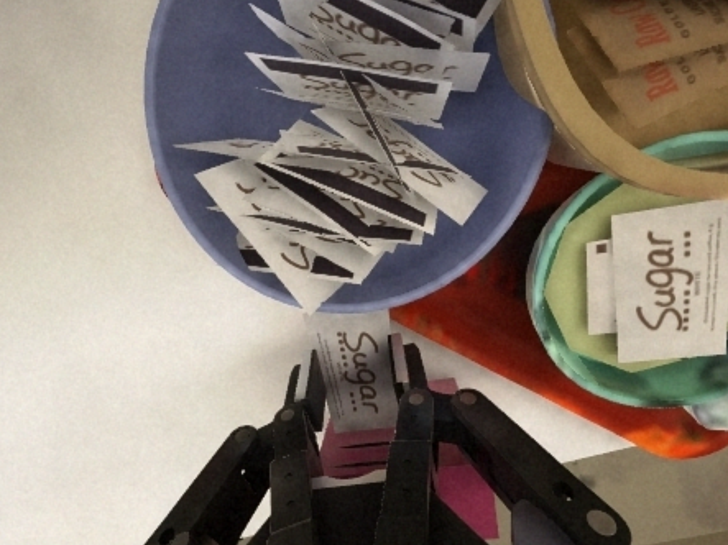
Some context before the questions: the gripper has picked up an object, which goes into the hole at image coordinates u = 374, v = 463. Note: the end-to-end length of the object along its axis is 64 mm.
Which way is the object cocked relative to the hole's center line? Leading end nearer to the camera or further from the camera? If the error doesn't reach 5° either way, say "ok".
Nearer
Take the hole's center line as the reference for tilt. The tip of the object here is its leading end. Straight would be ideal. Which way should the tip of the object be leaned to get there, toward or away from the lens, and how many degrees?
Away from the lens, 7°
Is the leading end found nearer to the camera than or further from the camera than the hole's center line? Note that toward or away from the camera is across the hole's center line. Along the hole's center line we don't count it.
Further
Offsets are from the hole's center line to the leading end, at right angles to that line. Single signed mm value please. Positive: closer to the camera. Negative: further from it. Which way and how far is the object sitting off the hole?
-22.8
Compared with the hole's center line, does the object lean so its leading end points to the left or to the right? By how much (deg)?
Left, 1°
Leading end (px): [366, 429]
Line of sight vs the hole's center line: 54°
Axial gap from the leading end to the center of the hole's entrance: 3.0 mm
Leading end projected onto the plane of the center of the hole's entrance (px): [367, 434]
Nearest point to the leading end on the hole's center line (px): [373, 457]
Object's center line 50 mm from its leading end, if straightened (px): [347, 336]
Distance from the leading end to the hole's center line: 22.8 mm
